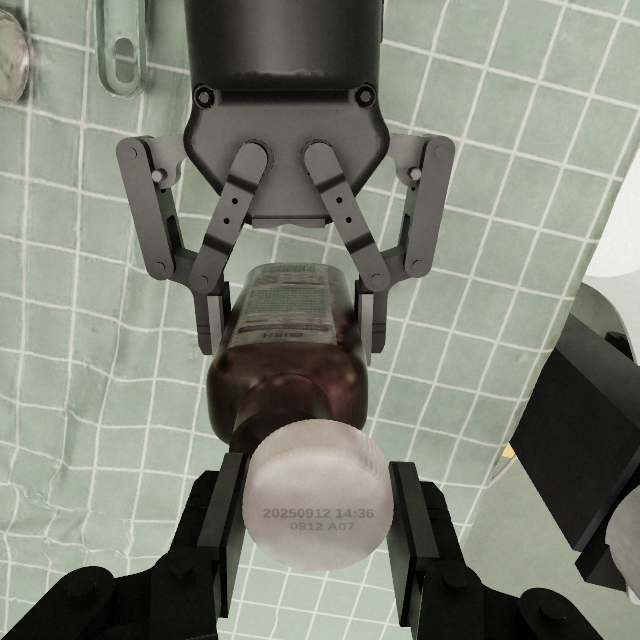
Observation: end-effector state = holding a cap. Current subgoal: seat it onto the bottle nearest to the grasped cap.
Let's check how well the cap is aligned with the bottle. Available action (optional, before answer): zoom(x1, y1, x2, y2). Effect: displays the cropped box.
zoom(190, 290, 490, 590)
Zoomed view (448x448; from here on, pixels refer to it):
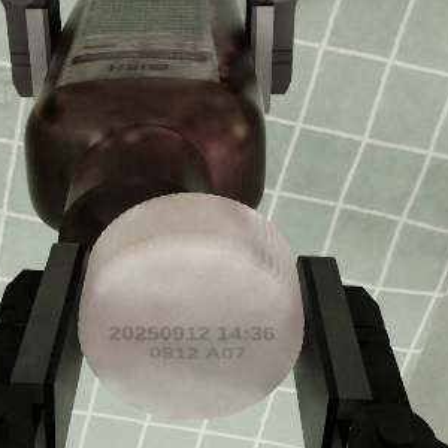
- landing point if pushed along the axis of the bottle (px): (191, 237)
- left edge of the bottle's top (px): (57, 243)
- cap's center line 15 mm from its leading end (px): (190, 336)
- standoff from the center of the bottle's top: 15 mm
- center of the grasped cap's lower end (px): (191, 282)
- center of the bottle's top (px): (138, 246)
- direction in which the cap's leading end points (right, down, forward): [0.01, -0.37, 0.93]
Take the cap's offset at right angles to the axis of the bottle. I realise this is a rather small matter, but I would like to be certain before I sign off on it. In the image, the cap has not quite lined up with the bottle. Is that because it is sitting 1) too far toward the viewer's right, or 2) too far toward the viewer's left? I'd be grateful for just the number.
1
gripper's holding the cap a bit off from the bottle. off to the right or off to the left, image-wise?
to the right
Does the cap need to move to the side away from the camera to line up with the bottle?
Yes
